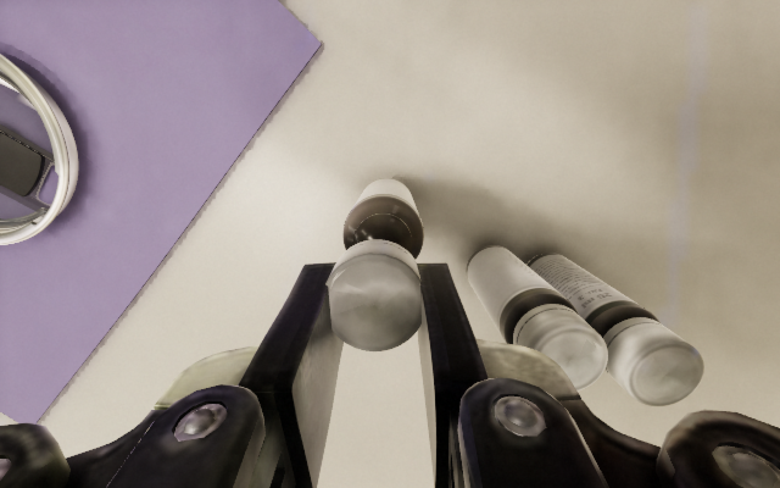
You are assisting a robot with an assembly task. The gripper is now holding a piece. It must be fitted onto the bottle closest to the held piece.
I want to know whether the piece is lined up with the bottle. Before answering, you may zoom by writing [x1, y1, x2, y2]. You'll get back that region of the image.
[290, 170, 480, 360]
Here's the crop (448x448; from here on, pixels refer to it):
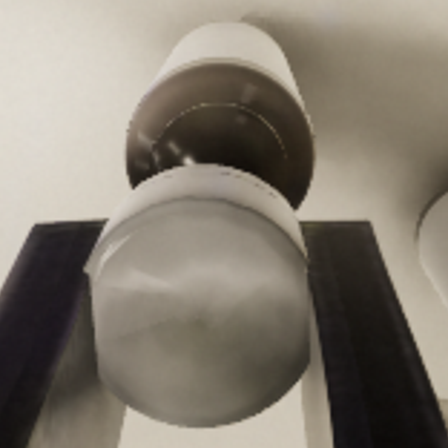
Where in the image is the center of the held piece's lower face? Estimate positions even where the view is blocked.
[205, 267]
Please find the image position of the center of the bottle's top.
[217, 179]
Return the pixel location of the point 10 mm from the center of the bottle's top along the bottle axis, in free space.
[215, 207]
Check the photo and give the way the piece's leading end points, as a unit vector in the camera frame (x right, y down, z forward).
[0.01, -0.22, 0.98]
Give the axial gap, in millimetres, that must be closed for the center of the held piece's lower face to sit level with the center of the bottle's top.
12.4 mm
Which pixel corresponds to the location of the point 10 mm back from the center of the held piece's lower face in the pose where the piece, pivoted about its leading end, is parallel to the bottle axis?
[200, 310]
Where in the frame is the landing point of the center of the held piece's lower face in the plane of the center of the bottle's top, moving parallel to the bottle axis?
[209, 226]
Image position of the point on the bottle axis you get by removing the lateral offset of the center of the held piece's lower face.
[214, 214]
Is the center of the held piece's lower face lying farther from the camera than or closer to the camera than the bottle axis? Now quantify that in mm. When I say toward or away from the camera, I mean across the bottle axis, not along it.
Farther, 5.7 mm
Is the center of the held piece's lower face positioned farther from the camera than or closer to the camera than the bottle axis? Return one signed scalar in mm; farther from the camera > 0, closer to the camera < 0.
5.7
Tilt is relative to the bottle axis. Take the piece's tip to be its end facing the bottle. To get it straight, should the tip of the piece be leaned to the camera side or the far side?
Lean it 3° to the camera side.
